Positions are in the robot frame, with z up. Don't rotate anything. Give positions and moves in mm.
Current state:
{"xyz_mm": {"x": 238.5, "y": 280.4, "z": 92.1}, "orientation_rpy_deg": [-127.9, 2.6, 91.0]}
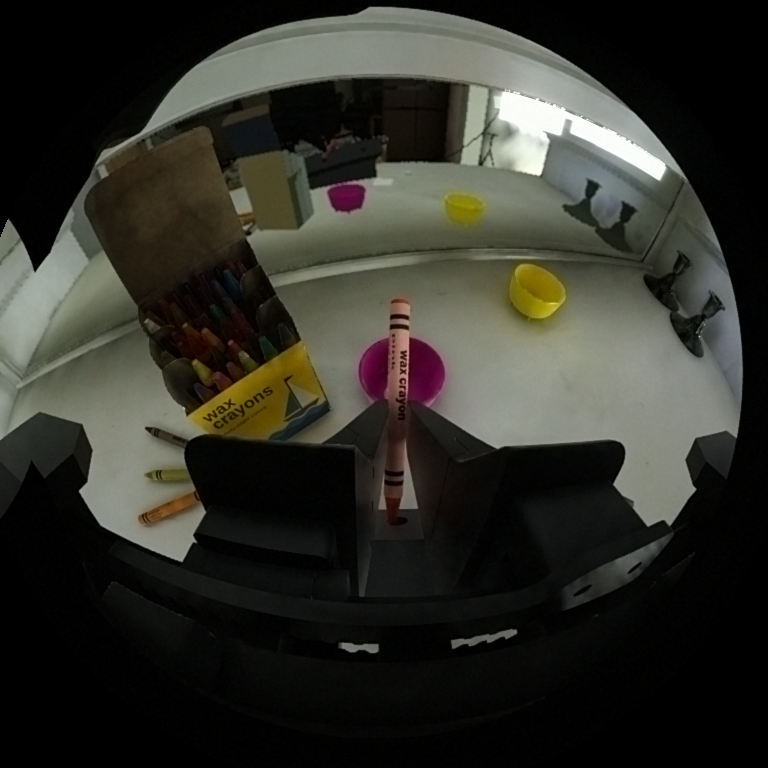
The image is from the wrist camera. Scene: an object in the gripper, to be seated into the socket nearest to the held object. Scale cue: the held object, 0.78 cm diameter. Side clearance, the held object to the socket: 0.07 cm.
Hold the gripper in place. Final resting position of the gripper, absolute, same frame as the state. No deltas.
{"x": 238.5, "y": 280.4, "z": 92.1}
